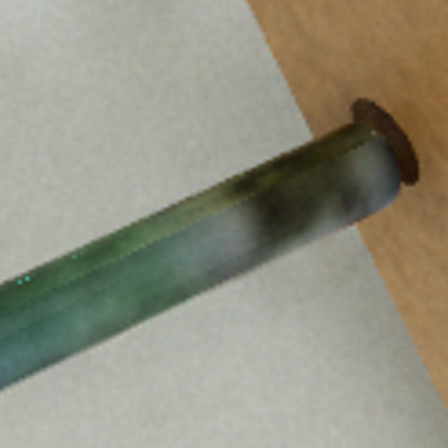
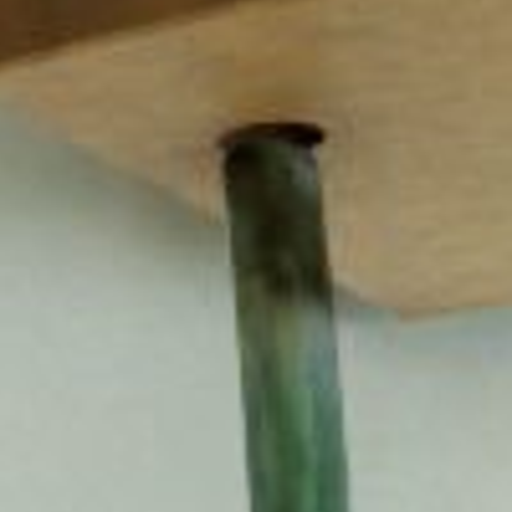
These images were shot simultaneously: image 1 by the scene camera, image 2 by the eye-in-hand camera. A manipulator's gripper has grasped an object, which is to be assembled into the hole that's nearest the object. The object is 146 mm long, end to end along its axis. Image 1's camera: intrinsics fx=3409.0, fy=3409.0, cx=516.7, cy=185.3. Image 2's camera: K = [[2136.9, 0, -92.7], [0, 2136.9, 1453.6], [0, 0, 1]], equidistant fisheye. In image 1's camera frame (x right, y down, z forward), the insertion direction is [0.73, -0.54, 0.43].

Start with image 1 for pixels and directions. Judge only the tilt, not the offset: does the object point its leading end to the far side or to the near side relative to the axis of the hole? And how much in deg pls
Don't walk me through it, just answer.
far side, 8°
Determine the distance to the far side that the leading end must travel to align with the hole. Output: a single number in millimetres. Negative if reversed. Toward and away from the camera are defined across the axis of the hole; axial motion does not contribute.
-1.6
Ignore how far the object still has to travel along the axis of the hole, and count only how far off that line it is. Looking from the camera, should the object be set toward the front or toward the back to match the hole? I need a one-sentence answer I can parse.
It should be set toward the front.
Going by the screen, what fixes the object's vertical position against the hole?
Bring it higher
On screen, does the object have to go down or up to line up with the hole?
Up
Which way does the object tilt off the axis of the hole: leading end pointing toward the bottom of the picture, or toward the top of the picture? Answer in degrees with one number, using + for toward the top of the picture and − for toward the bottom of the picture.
-9
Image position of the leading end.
(380, 159)
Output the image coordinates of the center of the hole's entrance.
(385, 142)
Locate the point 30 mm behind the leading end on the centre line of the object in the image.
(108, 286)
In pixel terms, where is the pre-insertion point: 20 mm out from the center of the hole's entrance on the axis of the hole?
(215, 263)
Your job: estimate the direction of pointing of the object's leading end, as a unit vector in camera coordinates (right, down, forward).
[0.75, -0.37, 0.55]
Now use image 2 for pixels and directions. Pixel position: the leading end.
(268, 154)
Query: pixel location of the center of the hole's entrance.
(271, 139)
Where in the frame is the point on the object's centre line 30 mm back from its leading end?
(294, 464)
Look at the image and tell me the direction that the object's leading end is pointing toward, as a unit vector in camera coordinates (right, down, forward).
[-0.02, -1.00, -0.06]
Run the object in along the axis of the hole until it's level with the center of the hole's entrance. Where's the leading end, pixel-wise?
(268, 146)
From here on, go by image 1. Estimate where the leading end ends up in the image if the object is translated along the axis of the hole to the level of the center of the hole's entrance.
(386, 155)
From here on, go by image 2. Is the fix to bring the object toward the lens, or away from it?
Toward the lens, 1.8 mm.
